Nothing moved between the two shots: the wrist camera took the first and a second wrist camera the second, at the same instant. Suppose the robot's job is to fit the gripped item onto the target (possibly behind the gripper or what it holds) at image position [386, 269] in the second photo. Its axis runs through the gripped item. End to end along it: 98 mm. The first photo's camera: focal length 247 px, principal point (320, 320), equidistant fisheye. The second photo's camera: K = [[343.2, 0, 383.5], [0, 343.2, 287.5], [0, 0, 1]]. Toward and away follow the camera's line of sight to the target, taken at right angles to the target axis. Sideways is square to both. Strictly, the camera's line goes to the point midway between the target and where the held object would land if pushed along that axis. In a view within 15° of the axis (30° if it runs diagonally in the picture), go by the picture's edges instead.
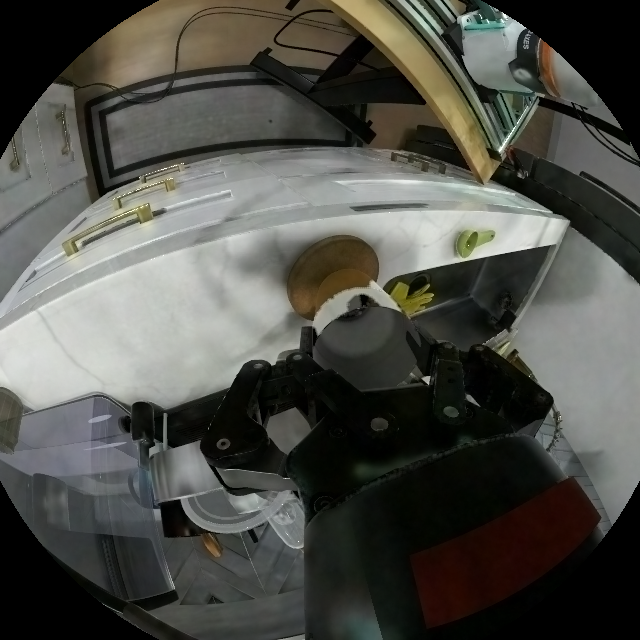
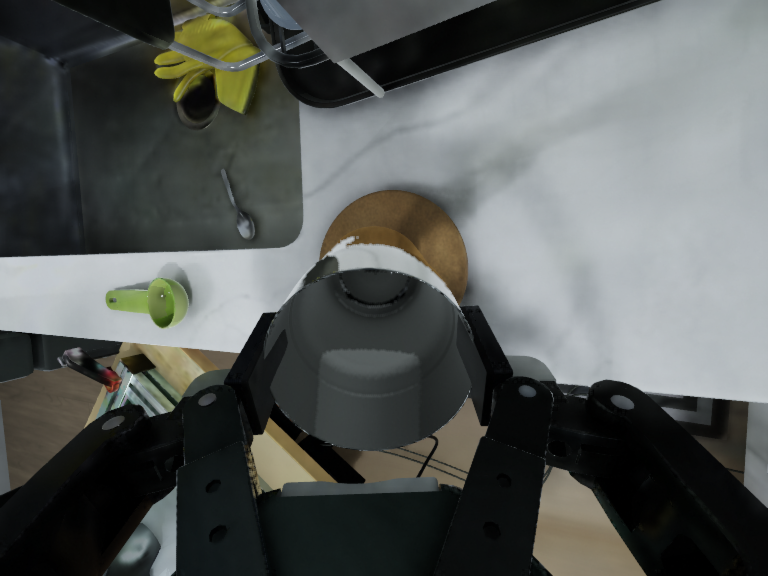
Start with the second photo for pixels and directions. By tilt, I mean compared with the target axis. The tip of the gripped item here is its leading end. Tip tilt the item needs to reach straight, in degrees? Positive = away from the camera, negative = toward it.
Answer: -19°
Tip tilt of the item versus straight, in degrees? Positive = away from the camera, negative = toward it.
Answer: +19°
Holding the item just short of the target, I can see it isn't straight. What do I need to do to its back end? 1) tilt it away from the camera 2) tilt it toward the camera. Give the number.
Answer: 1
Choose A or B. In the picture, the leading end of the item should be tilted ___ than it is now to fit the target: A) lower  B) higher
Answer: A
